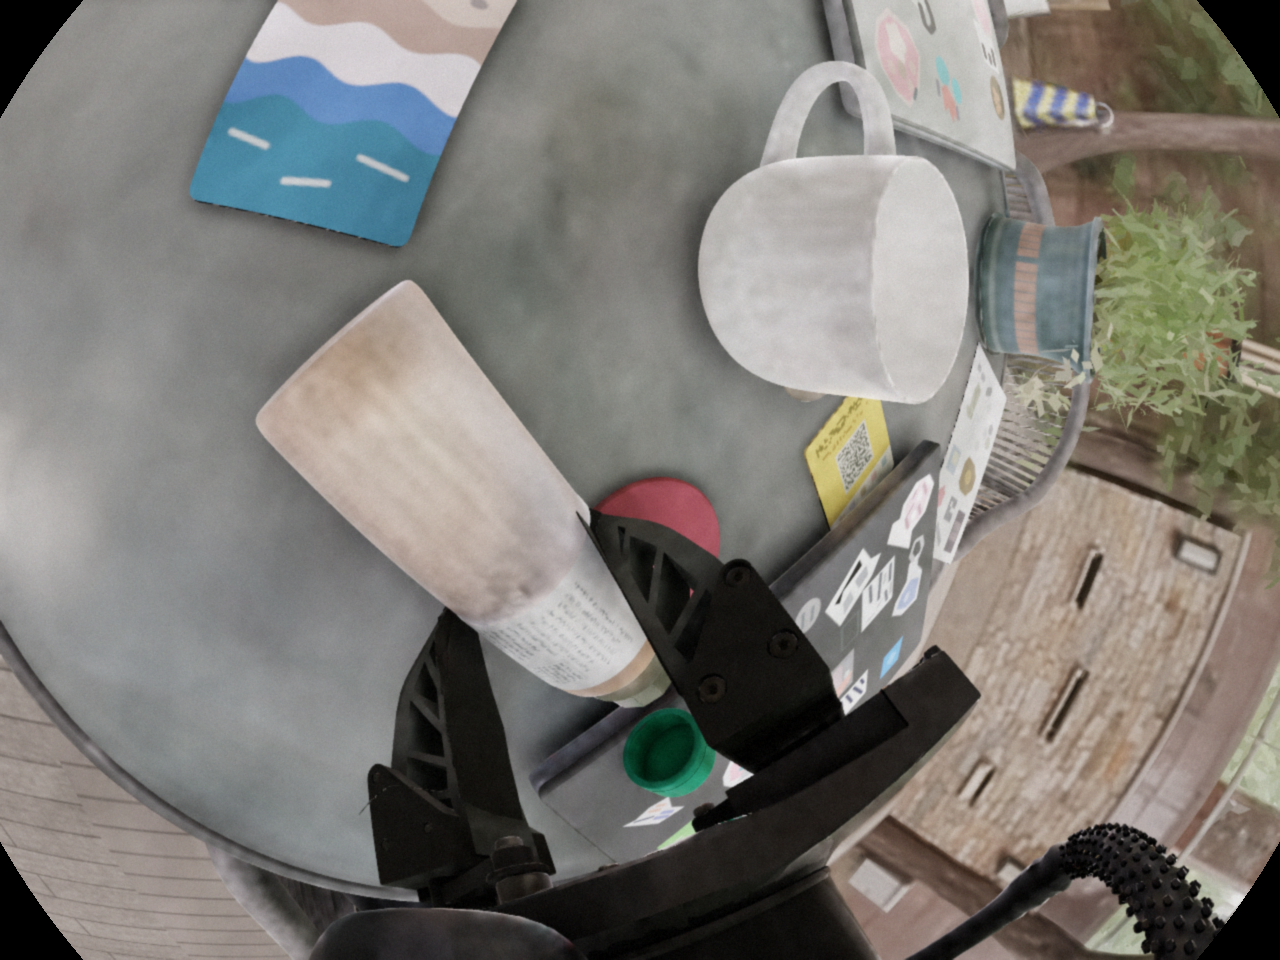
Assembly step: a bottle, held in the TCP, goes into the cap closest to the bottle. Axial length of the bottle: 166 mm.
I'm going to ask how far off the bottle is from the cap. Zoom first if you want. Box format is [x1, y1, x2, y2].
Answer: [400, 420, 820, 840]
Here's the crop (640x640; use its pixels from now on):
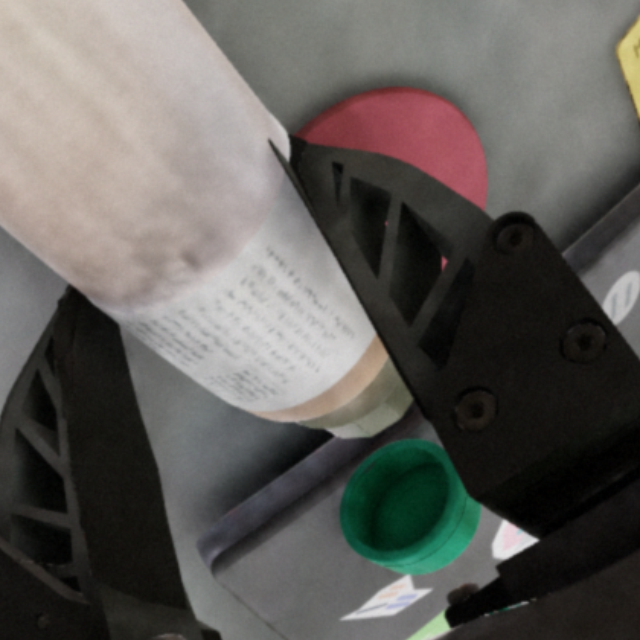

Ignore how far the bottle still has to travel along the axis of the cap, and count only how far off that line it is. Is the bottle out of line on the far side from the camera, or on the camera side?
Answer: On the far side from the camera, 8.5 mm.

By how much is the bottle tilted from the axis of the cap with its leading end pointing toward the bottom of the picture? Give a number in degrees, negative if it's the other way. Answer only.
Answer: -0.8

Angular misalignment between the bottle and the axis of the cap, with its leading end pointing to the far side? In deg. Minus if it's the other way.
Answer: 7.2

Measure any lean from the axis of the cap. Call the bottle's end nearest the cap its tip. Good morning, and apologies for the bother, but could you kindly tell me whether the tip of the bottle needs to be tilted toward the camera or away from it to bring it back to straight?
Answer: Toward

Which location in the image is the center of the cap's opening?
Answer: (396, 498)

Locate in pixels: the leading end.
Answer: (364, 380)

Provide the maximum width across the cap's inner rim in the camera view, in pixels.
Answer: 114

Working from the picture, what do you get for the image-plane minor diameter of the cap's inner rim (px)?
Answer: 90

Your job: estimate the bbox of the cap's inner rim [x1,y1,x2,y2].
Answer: [347, 448, 448, 551]

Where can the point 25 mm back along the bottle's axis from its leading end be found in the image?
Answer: (318, 339)

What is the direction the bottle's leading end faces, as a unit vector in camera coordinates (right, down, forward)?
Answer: [0.46, 0.67, 0.58]

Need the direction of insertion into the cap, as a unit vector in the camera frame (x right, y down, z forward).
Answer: [0.52, 0.70, 0.48]

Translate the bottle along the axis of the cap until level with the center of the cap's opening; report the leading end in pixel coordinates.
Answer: (423, 432)

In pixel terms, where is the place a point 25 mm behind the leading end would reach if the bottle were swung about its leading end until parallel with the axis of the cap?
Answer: (312, 333)

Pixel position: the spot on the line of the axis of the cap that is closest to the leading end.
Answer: (332, 452)
